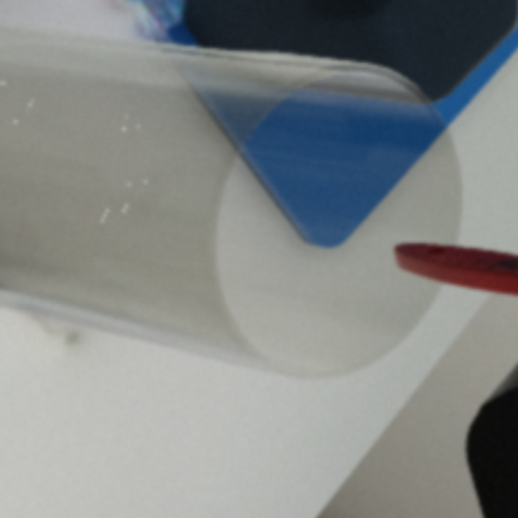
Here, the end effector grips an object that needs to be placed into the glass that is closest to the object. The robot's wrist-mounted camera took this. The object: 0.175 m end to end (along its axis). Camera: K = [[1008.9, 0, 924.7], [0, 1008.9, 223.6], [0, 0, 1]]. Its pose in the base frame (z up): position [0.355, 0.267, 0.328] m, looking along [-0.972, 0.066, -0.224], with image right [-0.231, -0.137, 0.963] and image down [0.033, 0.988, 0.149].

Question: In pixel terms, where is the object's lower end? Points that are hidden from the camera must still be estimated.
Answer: (398, 254)
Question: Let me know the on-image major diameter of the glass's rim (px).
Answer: 305
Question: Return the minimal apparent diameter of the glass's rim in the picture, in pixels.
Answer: 232
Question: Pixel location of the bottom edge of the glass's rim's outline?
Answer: (318, 372)
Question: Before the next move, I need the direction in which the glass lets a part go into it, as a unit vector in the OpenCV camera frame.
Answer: [-0.96, -0.15, 0.22]
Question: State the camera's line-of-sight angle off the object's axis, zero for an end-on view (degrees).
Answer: 36
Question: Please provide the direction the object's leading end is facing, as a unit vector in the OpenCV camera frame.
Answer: [-0.88, -0.10, 0.46]
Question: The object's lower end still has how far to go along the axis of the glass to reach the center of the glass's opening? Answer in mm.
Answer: 27.7 mm
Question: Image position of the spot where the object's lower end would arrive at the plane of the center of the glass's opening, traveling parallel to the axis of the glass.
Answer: (303, 236)
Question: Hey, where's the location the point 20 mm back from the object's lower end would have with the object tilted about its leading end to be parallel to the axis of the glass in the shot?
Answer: (470, 267)
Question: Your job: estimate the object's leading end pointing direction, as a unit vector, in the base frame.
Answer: [-0.24, 0.05, -0.97]
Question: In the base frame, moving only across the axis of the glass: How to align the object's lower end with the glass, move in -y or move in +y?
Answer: -y
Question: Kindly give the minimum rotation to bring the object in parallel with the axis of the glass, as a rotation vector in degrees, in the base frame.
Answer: [-3, -14, 0]
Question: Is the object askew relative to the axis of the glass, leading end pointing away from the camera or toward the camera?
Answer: away
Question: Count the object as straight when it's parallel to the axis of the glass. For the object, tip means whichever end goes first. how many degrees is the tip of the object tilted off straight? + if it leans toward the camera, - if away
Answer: -14°
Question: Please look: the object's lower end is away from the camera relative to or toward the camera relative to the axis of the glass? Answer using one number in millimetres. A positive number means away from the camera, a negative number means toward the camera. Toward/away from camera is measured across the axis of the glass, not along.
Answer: -15.3
